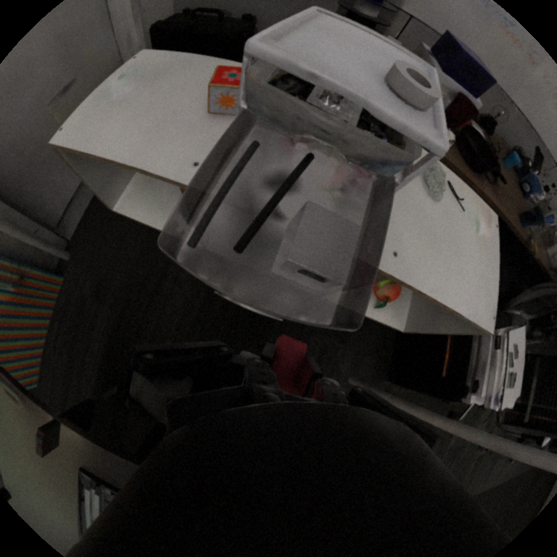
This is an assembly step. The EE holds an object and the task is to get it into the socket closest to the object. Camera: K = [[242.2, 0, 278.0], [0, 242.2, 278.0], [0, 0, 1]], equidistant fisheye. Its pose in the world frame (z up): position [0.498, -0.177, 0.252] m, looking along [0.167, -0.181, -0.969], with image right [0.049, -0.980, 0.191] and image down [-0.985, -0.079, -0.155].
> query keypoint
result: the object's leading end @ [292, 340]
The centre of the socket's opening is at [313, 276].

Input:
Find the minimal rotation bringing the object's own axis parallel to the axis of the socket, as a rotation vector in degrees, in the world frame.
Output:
[-7, -24, 4]
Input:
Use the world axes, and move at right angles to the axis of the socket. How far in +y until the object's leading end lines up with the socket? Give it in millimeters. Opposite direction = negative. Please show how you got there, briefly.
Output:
Move right ≈ -0.2 mm, along [-0.28, -0.92, 0.27]
Move away from the camera ≈ -7.7 mm, along [-0.08, -0.25, -0.96]
y: -0.2 × -0.92 + -7.7 × -0.25 = 2.1 mm
Answer: 2.1
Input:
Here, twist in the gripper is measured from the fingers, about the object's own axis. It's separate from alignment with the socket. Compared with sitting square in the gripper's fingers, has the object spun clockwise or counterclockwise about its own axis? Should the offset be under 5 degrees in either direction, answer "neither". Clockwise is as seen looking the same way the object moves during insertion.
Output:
Clockwise
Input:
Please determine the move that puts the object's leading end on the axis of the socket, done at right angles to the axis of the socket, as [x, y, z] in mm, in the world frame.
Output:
[0.6, 2.2, 7.4]
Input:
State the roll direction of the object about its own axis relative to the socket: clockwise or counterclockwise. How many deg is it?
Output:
Counterclockwise, 2 degrees
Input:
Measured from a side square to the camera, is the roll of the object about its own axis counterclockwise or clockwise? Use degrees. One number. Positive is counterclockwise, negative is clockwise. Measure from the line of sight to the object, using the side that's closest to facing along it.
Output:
-17
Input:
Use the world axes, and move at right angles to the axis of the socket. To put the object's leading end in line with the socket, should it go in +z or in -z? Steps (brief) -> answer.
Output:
Move right ≈ -0.2 mm, along [-0.28, -0.92, 0.27]
Move away from the camera ≈ -7.7 mm, along [-0.08, -0.25, -0.96]
z: -0.2 × 0.27 + -7.7 × -0.96 = 7.3 mm
Answer: +z
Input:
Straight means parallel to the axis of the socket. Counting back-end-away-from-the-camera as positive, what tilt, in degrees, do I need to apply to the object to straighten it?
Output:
26 degrees
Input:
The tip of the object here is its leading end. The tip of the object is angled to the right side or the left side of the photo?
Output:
It is angled to the left side.
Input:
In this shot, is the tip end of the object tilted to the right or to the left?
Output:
It's tilted to the left.
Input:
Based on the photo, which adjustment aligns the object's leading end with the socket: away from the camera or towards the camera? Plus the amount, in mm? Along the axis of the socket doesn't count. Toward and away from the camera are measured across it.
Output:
Unclear from this view: probably between 13.0 mm towards and 0.0 mm. I'd look again from closer, or from another side.
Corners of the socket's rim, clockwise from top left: [296, 271], [302, 268], [331, 280], [323, 283]
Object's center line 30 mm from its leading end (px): [281, 377]
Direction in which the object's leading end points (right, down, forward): [0.28, -0.74, 0.62]
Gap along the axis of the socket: 50.3 mm
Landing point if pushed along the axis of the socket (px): [313, 278]
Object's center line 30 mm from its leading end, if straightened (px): [279, 378]
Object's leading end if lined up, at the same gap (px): [292, 340]
